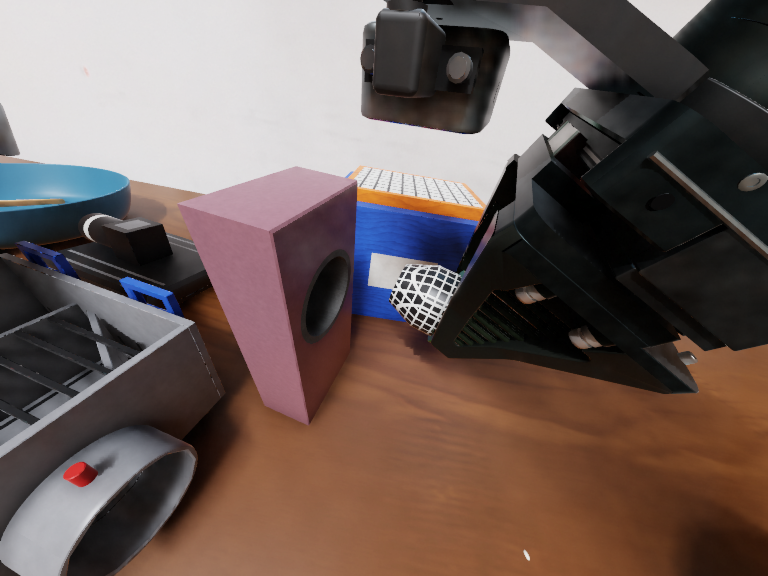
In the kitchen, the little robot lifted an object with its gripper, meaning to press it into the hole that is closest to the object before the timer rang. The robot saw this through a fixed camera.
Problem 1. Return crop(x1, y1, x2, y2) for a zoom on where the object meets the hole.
crop(240, 210, 480, 450)
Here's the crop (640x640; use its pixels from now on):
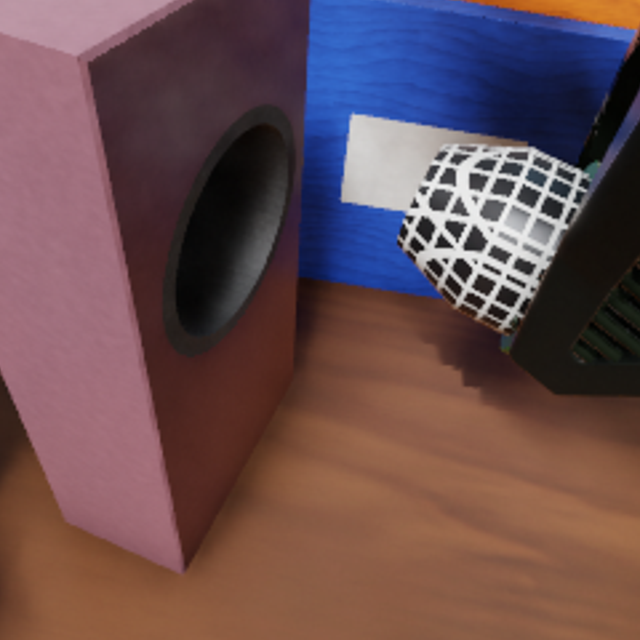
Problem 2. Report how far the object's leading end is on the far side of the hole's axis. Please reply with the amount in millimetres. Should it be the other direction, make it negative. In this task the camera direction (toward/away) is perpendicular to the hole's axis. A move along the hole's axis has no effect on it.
18.7
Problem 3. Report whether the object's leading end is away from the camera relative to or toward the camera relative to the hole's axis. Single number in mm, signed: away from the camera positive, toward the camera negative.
18.7
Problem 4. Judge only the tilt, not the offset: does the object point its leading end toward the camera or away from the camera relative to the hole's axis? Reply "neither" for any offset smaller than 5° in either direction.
neither
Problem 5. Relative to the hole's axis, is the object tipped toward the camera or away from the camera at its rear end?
away
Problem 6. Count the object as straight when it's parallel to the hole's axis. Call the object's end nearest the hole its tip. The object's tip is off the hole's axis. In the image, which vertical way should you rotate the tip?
Down
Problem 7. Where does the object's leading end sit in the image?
[421, 194]
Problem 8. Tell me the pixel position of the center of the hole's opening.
[239, 230]
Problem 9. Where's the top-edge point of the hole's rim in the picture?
[273, 126]
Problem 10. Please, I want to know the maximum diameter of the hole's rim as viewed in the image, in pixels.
225
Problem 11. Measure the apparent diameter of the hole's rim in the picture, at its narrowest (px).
86
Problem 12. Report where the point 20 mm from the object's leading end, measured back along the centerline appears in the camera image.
[504, 234]
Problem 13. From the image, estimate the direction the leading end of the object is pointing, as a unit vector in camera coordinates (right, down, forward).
[-0.89, -0.44, 0.13]
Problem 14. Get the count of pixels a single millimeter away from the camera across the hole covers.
1.9
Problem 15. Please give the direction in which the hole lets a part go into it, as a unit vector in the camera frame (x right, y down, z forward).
[-0.94, -0.30, 0.18]
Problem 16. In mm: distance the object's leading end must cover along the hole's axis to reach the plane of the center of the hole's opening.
30.3 mm
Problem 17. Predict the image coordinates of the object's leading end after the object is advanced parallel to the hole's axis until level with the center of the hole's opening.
[296, 155]
